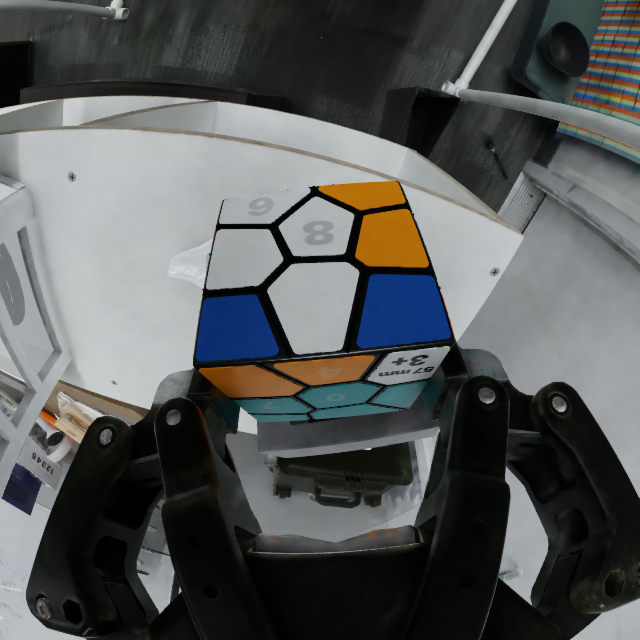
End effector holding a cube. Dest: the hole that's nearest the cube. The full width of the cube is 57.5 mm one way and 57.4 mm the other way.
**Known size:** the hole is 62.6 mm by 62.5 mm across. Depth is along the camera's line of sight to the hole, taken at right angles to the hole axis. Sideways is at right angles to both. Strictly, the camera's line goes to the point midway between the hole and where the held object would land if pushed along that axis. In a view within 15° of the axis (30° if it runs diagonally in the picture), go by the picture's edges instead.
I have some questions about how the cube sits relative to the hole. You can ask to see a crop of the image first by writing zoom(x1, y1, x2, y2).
zoom(220, 200, 550, 530)
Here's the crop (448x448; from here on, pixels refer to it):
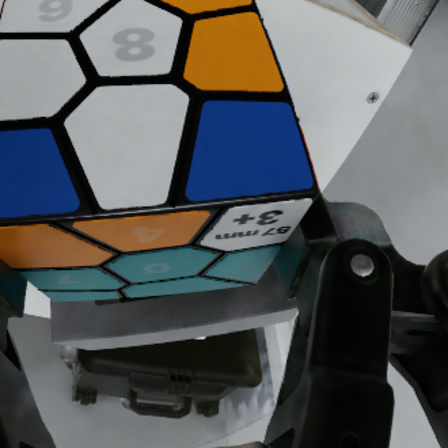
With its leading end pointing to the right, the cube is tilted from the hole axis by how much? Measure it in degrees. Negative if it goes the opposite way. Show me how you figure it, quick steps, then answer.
Leading end at (146, 202)
50 mm back along its center line: (131, 94)
If it were straight, that would be at (86, 103)
The difference has a component of 43.6 px to the right
At about 5.06 px/mm, that's 43.6 / 5.06 = 8.6 mm
Its back end leans asin(8.6 / 50) = 10° that way, so its leading end points to the left
So: -10
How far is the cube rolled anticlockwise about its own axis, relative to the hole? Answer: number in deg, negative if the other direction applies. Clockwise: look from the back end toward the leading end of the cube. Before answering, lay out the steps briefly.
Across its leading end, its midline runs from (51, 210) to (241, 192)
Matched to the hole, that would run from (51, 212) to (241, 190)
So it's rolled about 1° clockwise
So: -1
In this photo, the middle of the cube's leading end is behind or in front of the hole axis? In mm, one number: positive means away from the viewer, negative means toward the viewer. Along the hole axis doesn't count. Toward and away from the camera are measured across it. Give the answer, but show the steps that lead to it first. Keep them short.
Leading end at (146, 202), hole at (166, 216)
Gap along the axis ≈ 39.4 mm
Pushed straight in, it lands at (170, 241)
Its miss has a component of 24.1 px toward the viewer
Scale that way ≈ 2.39 px/mm
Offset = 24.1 / 2.39 = 10.1 mm
So: -10.1
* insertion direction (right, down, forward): [0.26, 0.47, 0.85]
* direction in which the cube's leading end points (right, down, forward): [0.08, 0.50, 0.86]
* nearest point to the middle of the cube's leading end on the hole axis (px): (141, 171)
